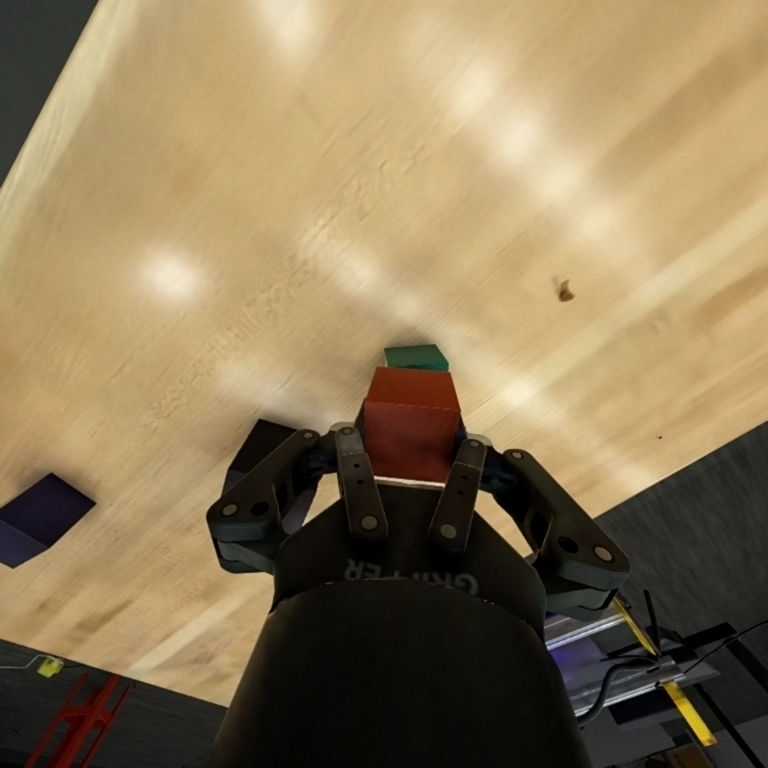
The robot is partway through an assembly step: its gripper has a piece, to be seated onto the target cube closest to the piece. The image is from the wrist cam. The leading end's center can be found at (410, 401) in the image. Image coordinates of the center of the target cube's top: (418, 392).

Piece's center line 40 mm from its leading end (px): (409, 434)
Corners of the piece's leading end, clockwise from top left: (376, 365), (450, 371), (441, 434), (374, 428)
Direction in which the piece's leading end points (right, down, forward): [0.10, -0.42, 0.90]
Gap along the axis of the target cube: 13 mm
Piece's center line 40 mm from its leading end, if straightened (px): (420, 434)
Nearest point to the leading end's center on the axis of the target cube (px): (421, 400)
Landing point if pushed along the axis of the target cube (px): (407, 393)
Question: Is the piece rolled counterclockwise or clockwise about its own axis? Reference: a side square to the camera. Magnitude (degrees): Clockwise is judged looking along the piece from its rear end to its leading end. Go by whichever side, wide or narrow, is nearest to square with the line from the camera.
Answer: Clockwise, 3 degrees
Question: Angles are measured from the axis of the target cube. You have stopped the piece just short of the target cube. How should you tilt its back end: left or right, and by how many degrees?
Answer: Right, 9°
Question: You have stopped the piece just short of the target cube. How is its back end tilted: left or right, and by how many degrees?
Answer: Left, 9°
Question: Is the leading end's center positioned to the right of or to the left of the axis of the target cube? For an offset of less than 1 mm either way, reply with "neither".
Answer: Left
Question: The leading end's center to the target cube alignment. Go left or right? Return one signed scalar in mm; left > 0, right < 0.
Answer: -8
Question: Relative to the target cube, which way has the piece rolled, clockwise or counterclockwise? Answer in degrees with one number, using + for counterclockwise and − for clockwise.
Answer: -6
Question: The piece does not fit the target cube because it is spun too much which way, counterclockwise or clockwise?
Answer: clockwise
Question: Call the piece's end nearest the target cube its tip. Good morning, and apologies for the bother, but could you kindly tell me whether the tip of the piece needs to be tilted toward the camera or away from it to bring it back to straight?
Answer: Toward
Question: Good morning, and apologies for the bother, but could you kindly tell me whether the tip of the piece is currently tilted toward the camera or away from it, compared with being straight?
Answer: Away
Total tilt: 9 degrees
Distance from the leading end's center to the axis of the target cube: 8 mm
